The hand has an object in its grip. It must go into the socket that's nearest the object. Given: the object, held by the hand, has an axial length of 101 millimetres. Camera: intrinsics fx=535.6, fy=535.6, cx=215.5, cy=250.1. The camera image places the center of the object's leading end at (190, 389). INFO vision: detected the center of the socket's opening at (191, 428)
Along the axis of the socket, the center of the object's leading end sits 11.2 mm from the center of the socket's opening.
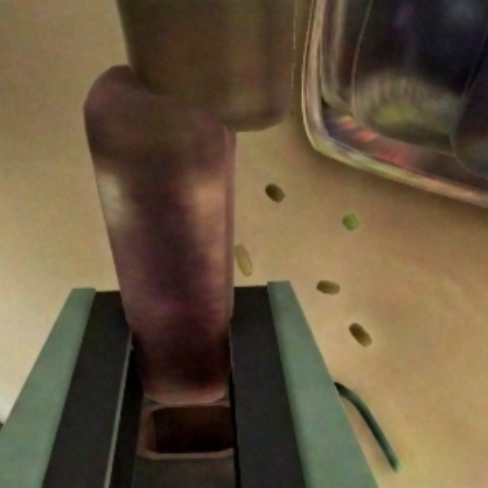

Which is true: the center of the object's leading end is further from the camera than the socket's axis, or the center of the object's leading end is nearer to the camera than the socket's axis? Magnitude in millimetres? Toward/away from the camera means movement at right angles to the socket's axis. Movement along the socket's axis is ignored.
2.1 mm further

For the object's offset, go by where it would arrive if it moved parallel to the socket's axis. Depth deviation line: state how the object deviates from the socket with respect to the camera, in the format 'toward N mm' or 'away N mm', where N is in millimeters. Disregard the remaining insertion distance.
away 2.1 mm

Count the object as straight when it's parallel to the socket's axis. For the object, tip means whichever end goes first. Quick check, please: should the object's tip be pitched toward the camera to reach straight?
Yes
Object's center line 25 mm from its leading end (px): (182, 319)
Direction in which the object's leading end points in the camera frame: [0.02, 0.69, 0.73]
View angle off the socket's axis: 33°
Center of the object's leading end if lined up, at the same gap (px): (190, 397)
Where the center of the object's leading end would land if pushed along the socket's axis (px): (191, 420)
